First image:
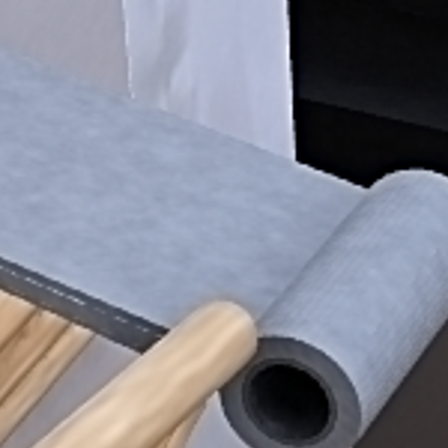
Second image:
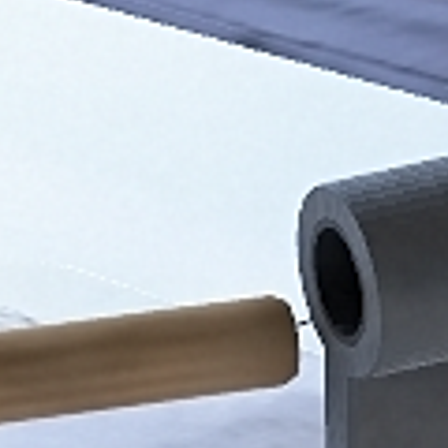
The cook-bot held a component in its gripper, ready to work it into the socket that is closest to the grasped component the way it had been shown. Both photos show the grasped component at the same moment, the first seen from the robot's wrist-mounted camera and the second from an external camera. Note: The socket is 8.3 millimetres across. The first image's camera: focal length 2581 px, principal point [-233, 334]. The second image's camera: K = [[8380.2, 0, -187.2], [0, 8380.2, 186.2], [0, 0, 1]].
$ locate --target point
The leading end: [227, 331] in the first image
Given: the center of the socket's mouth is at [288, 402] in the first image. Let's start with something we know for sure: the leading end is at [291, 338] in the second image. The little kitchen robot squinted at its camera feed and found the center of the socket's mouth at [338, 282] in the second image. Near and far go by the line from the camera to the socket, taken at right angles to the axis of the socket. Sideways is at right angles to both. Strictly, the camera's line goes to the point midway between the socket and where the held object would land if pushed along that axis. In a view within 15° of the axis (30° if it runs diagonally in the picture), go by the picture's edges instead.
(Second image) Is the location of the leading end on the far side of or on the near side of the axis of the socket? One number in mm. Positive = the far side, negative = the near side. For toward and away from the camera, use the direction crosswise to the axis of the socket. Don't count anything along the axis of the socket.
8.7
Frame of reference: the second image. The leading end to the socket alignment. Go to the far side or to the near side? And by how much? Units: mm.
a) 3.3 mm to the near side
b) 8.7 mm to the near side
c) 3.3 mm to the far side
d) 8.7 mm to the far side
b
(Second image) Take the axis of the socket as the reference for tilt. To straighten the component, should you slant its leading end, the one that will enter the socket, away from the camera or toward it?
away
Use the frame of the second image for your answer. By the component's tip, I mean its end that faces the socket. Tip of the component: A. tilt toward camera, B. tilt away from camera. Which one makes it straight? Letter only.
B
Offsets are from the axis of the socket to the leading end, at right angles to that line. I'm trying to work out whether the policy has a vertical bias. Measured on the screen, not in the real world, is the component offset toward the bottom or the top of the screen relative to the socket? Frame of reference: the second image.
Bottom
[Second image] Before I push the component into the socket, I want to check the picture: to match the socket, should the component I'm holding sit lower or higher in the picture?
higher
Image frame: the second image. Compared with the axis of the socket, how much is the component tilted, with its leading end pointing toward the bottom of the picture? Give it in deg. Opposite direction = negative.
5
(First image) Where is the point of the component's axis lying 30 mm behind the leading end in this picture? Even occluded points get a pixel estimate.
[107, 437]
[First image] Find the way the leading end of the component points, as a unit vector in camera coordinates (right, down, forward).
[0.49, -0.31, 0.81]
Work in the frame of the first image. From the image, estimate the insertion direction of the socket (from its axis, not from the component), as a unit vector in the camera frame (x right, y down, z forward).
[0.52, -0.45, 0.73]
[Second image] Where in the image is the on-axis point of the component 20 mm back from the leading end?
[33, 373]
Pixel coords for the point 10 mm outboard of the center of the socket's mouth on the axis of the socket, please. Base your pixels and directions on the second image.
[215, 309]
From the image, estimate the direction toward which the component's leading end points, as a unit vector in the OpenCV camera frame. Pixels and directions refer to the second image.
[0.98, -0.13, 0.18]
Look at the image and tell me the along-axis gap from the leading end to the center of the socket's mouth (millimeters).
1.2 mm
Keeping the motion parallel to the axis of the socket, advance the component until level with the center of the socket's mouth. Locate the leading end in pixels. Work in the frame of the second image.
[305, 335]
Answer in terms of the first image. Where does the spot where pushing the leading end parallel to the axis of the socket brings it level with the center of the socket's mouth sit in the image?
[232, 325]
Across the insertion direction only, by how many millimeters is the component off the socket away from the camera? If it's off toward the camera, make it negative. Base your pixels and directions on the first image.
-3.0 mm
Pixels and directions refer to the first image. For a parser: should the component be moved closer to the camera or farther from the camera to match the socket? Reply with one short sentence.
It should be moved farther from the camera.
